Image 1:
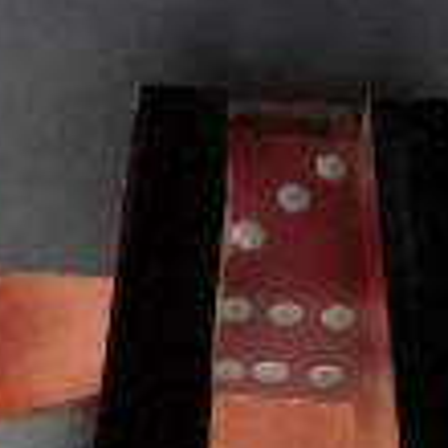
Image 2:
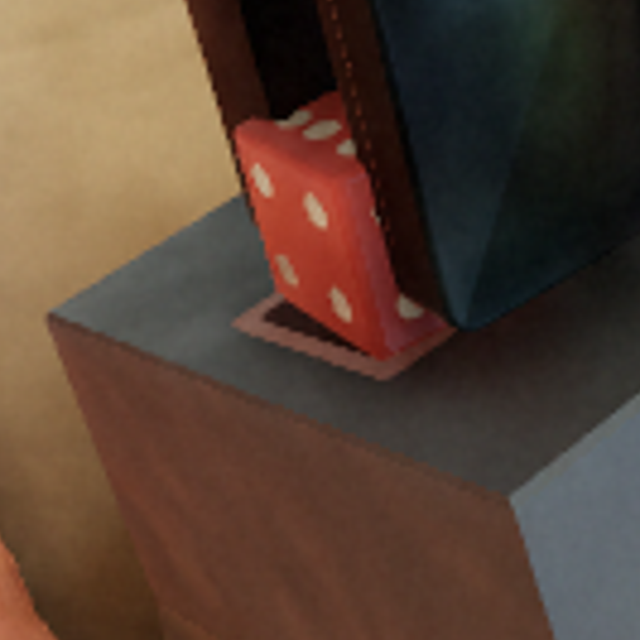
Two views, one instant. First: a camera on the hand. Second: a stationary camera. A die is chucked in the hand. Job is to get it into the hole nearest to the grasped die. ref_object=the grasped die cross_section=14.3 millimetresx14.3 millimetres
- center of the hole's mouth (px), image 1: [247, 175]
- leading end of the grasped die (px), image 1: [278, 190]
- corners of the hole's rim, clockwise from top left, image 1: [153, 111], [335, 118], [337, 237], [165, 229]
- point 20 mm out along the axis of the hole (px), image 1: [224, 402]
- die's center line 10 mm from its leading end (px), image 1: [279, 296]
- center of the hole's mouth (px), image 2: [393, 288]
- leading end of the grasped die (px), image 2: [408, 287]
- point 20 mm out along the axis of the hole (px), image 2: [312, 41]
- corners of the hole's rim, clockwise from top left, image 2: [256, 318], [398, 223], [536, 257], [387, 363]
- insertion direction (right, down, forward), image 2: [0.32, 0.90, 0.30]
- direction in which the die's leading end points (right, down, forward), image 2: [0.26, 0.90, 0.35]
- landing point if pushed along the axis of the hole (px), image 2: [412, 299]
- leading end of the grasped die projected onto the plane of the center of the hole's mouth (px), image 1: [278, 180]

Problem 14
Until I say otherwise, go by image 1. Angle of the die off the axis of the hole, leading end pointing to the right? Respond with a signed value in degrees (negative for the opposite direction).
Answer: -4

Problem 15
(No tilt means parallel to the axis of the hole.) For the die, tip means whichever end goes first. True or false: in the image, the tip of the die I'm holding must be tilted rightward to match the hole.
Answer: True

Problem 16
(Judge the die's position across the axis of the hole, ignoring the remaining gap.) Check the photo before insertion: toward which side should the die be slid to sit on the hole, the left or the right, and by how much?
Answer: The left, 2.6 mm

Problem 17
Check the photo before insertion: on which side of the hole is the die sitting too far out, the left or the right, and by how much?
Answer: The right, 2.6 mm

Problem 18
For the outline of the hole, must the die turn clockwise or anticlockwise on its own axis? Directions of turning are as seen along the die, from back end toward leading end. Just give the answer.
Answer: anticlockwise

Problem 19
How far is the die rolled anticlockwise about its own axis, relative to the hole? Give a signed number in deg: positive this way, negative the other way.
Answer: -9

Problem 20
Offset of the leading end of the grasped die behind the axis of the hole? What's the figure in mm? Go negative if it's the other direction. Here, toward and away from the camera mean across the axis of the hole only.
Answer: +0.3

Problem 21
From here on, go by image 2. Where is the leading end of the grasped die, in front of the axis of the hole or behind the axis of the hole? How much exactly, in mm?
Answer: 2.4 mm in front

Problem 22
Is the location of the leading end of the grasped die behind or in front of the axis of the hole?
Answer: in front
